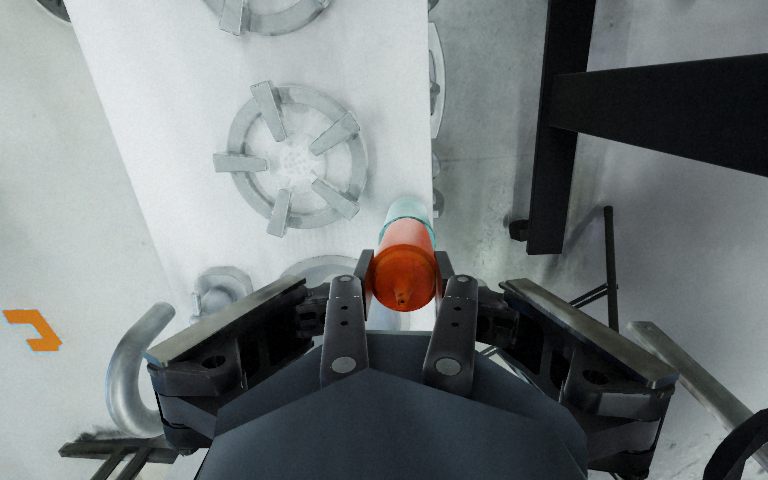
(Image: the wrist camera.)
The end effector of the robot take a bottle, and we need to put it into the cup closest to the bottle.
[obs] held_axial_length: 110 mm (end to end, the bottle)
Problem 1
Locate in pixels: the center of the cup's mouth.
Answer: (406, 243)

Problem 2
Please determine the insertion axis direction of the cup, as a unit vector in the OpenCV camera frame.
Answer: [0.07, -0.40, 0.91]

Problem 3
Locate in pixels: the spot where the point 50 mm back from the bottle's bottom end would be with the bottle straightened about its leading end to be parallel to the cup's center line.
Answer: (405, 274)

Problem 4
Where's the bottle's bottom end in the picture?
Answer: (406, 240)

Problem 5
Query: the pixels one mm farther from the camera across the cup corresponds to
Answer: 1.1

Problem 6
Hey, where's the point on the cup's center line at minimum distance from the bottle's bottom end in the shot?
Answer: (406, 258)

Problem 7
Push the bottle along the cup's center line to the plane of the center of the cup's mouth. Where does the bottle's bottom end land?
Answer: (406, 227)

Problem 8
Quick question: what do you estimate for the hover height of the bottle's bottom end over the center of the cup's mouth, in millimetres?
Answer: 27 mm

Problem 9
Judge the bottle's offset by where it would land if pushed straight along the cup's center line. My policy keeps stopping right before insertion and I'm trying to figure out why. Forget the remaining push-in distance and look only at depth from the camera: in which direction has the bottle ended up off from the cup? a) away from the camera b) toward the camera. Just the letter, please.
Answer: b

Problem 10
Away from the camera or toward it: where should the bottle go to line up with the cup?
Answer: Away from it

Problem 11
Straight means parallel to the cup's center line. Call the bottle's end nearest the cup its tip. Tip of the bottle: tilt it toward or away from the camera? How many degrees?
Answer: Toward, 11°

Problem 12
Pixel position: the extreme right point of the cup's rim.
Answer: (434, 244)

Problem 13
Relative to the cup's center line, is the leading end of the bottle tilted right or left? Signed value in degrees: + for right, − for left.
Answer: 1

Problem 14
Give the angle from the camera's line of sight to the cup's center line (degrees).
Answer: 24 degrees

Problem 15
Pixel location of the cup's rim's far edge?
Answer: (406, 268)

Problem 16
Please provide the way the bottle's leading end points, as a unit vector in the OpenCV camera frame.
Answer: [0.08, -0.22, 0.97]
